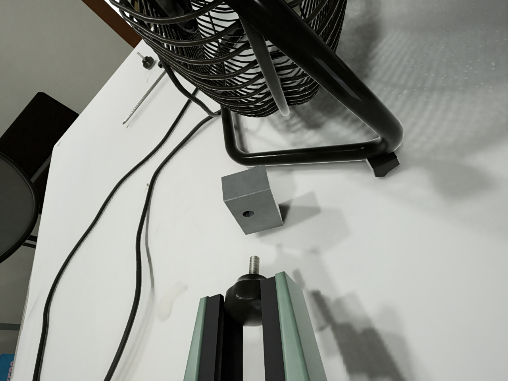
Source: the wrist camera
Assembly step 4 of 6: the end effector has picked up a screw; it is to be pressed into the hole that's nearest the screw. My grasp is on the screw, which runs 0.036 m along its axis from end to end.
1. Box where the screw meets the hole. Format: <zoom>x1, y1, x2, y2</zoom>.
<zoom>200, 190, 340, 330</zoom>
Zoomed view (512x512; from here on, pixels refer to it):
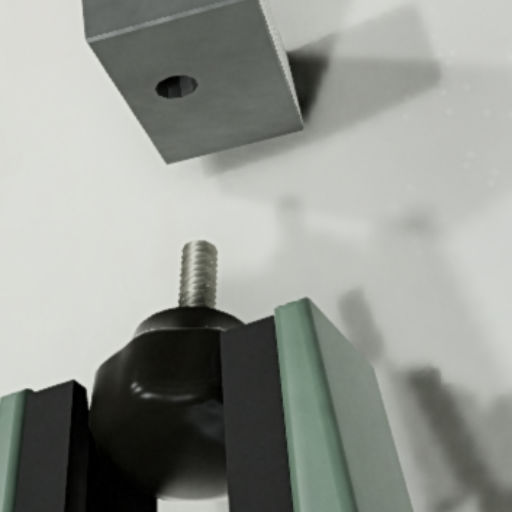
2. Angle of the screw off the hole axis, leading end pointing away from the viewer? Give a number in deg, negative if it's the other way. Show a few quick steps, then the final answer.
If it were straight, the screw would be seen about 68° from end-on
It's seen about 49° from end-on
Its back end leans 68 - 49 = 19° toward the viewer, so its leading end points away from the viewer
=> 19
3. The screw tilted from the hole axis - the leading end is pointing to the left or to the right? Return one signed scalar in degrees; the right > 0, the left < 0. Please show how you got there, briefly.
Leading end at (199, 252)
30 mm back along its center line: (190, 430)
If it were straight, that would be at (231, 457)
The difference has a component of 35.4 px to the left
At about 7.42 px/mm, that's 35.4 / 7.42 = 4.8 mm
Its back end leans asin(4.8 / 30) = 9° that way, so its leading end points to the right
=> 9
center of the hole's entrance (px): (176, 87)
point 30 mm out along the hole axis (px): (201, 247)
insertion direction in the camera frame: [-0.14, -0.79, 0.60]
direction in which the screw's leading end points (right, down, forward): [0.04, -0.56, 0.83]
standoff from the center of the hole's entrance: 30.9 mm
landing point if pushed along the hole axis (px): (174, 86)
